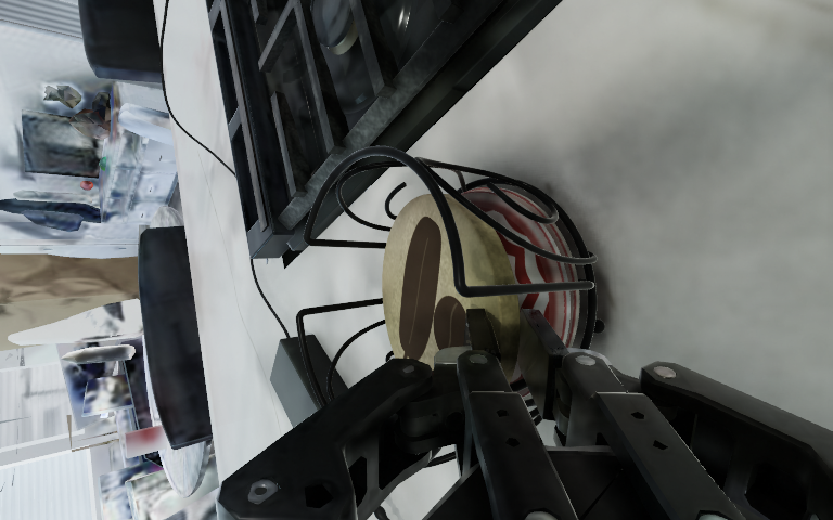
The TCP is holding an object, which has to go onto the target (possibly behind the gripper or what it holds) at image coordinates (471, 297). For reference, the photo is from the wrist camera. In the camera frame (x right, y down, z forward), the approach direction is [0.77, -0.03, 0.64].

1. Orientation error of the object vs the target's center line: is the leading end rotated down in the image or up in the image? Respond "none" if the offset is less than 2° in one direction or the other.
none
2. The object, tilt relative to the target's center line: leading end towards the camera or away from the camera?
Towards
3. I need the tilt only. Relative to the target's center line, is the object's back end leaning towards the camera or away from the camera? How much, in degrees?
Away, 11.0°
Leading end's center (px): (446, 303)
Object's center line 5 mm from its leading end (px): (436, 304)
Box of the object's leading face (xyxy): [397, 194, 521, 415]
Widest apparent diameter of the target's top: 216 px
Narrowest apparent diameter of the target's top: 158 px
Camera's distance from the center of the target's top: 21.9 cm
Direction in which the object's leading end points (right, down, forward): [0.87, -0.07, 0.48]
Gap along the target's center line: 17 mm
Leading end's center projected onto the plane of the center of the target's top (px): (471, 300)
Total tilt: 11.0°
